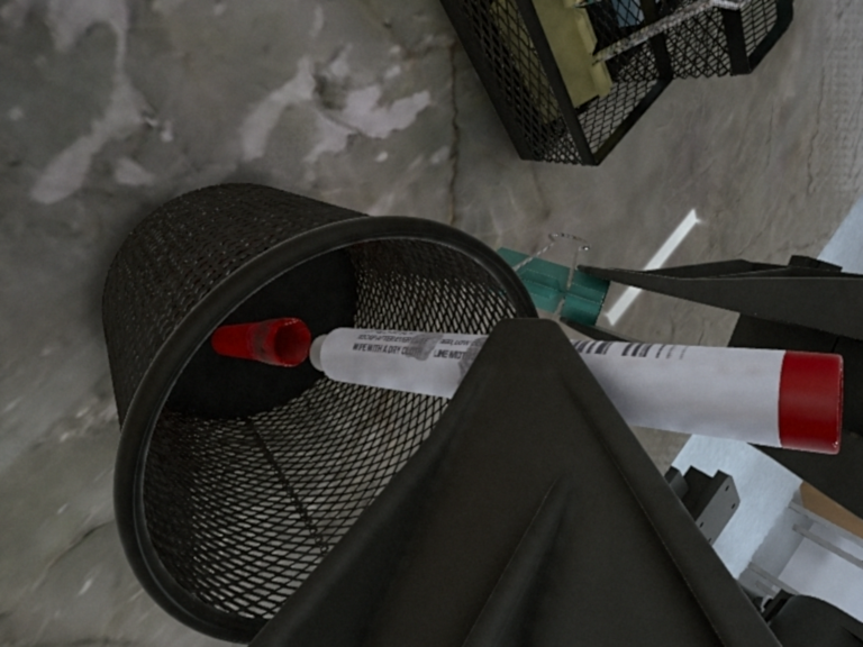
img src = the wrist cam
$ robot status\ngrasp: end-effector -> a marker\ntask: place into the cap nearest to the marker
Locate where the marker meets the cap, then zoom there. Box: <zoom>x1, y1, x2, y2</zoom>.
<zoom>220, 270, 400, 450</zoom>
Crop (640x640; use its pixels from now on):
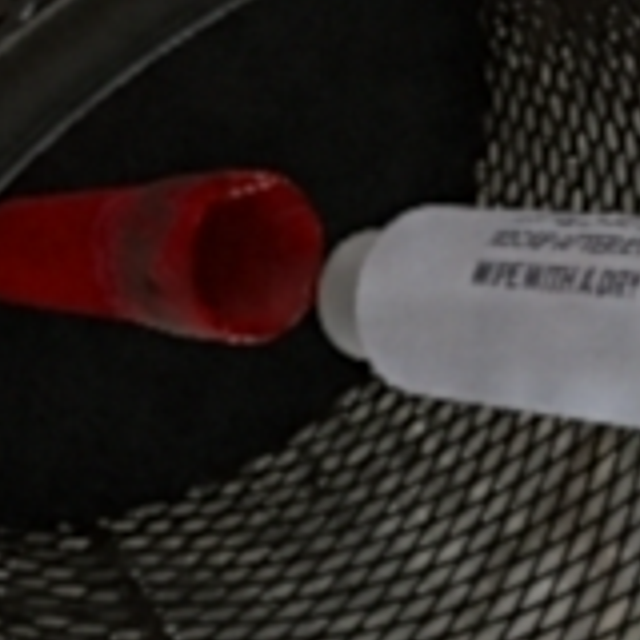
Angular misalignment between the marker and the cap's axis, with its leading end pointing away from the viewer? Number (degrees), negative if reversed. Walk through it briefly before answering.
If it were straight, the marker would be seen about 41° from end-on
It's seen about 36° from end-on
Its rear end leans 41 - 36 = 5° toward the viewer, so its leading end points away from the viewer
=> 5
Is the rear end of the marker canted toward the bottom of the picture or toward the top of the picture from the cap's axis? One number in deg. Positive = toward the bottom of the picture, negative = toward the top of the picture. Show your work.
Leading end at [309, 288]
30 mm back along its center line: [572, 314]
If it were straight, that would be at [600, 299]
The difference has a component of 15.7 px toward the bottom of the picture
At about 14.49 px/mm, that's 15.7 / 14.49 = 1.1 mm
Its rear end leans asin(1.1 / 30) = 2° that way, so its leading end points toward the top of the picture
=> 2
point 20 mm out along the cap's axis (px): [432, 260]
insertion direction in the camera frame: [-0.81, 0.01, 0.58]
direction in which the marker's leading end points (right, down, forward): [-0.76, -0.02, 0.65]
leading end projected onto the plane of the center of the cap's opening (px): [253, 286]
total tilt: 6 degrees
